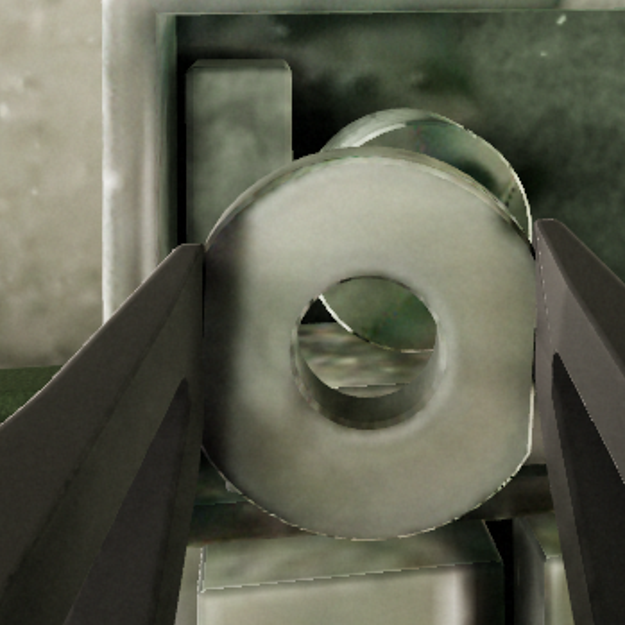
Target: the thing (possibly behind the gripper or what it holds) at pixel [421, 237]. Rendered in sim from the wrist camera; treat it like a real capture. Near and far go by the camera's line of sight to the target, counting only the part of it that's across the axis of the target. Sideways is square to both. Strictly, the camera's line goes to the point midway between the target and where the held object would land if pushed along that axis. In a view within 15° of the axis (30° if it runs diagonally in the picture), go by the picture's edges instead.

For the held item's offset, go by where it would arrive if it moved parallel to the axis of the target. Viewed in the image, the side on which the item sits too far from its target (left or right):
Left
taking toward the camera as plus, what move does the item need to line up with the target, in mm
-7 mm
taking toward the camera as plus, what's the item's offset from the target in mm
+7 mm
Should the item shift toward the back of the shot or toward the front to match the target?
Toward the back
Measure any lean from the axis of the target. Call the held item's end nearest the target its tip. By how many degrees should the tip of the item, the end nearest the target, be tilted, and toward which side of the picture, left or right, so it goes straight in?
8° to the left
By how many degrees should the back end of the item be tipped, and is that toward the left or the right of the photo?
8°, toward the right.
